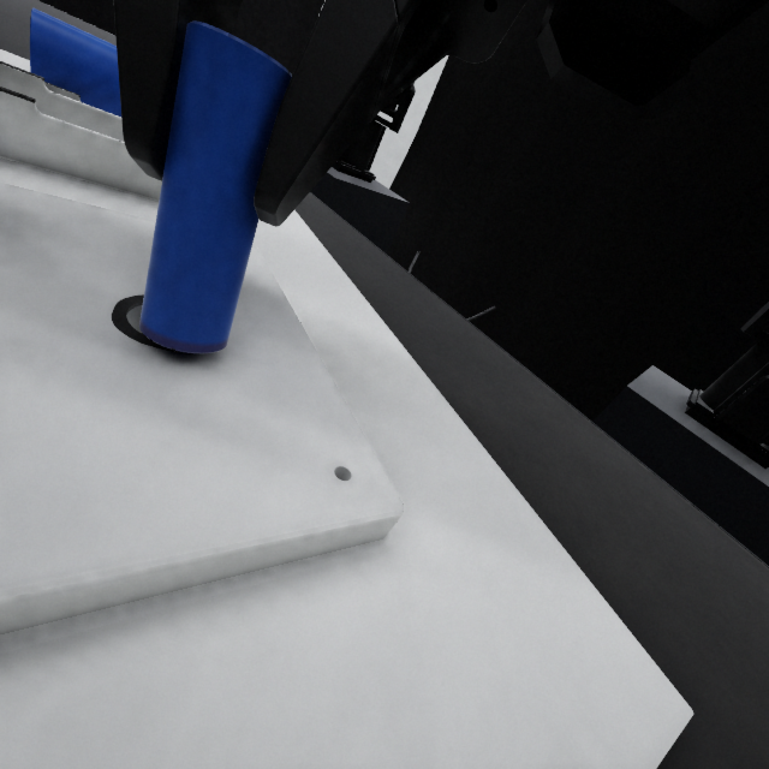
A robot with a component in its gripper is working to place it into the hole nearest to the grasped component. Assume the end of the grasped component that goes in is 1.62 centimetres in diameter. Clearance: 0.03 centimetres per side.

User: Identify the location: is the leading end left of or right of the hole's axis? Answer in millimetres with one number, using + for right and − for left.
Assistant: 2.7
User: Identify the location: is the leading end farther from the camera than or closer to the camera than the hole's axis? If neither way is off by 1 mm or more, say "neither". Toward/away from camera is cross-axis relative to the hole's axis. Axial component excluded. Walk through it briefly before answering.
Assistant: Leading end at (185, 335), hole at (172, 321)
Gap along the axis ≈ 2.3 mm
Pushed straight in, it lands at (183, 345)
Its miss has a component of 21.1 px closer to the camera
Scale that way ≈ 2.59 px/mm
Offset = 21.1 / 2.59 = 8.1 mm
Answer: Closer
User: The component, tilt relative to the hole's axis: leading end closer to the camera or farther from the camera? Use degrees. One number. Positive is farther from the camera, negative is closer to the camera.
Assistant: -9
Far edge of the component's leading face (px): (187, 321)
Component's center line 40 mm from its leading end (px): (229, 120)
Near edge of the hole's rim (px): (168, 343)
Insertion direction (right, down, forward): [-0.42, 0.76, 0.50]
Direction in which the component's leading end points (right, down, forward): [-0.37, 0.85, 0.37]
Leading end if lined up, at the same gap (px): (174, 312)
